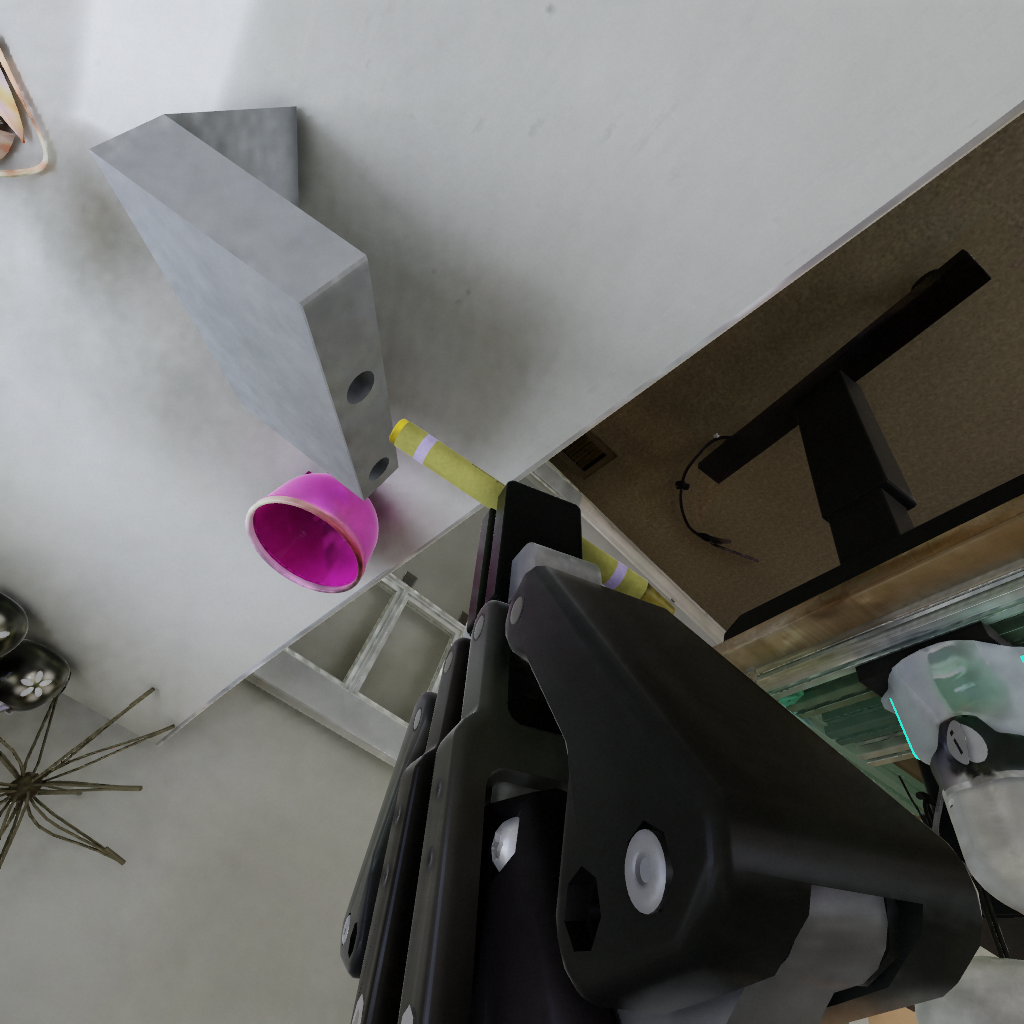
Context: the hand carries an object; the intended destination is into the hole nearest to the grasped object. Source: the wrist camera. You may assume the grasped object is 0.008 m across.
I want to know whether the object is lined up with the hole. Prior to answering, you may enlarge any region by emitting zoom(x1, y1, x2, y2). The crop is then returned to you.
zoom(270, 310, 490, 530)
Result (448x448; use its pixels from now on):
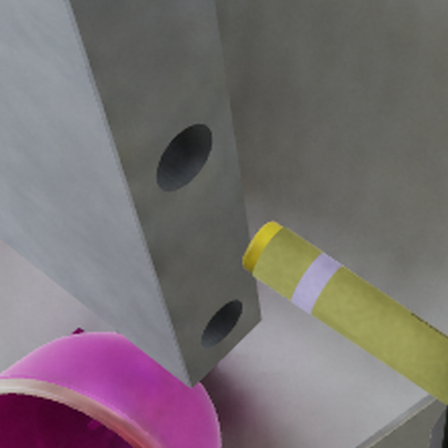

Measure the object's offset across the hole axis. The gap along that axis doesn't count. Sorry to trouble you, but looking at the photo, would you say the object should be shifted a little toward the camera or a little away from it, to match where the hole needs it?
toward

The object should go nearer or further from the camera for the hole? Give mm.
Nearer, 2 mm.

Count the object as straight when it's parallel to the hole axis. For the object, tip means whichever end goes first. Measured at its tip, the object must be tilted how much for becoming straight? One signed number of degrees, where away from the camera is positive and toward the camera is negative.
+10.8°
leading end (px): [256, 243]
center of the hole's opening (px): [184, 158]
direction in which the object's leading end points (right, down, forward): [-0.83, -0.56, -0.05]
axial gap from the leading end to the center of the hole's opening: 14 mm
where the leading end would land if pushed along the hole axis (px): [177, 183]
